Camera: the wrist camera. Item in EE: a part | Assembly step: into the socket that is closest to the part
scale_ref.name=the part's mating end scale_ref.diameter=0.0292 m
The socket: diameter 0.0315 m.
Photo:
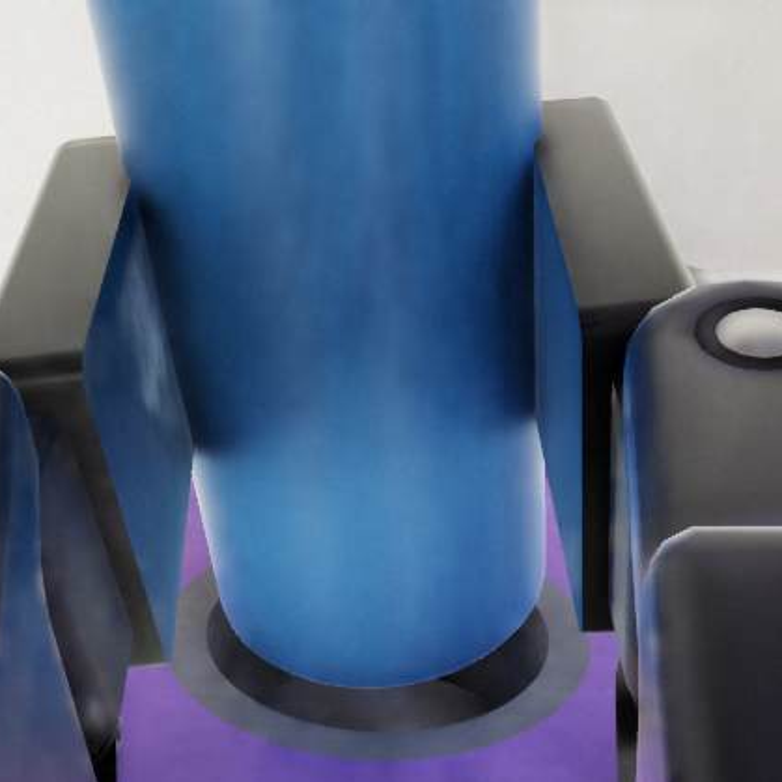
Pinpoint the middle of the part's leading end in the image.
(383, 574)
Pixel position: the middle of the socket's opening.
(378, 628)
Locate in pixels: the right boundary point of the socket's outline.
(549, 635)
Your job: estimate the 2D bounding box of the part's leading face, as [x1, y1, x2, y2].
[221, 474, 544, 694]
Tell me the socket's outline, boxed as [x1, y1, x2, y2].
[206, 544, 549, 731]
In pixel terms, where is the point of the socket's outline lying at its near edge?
(374, 732)
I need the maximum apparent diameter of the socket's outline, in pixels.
343 px
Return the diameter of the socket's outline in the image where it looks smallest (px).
186 px
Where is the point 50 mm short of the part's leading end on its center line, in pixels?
(317, 8)
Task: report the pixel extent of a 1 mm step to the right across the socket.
10.9
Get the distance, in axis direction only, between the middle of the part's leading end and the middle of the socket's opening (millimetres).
6 mm
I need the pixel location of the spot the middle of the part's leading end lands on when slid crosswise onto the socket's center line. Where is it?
(380, 573)
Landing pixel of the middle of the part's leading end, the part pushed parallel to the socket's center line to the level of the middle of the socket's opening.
(380, 630)
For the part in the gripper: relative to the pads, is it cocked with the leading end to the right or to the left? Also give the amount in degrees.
Right, 0.1°
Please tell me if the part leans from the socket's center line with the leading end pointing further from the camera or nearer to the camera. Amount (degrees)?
Further, 11.9°
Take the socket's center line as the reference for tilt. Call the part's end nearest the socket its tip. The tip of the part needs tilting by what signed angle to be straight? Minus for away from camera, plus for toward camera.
+11.9°
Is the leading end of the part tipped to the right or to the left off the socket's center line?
Right
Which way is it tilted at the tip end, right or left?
right
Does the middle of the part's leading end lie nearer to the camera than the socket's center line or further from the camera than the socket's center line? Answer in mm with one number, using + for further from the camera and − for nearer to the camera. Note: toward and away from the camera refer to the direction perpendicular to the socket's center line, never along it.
0
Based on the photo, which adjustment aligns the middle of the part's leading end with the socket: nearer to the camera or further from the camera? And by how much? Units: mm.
0 mm
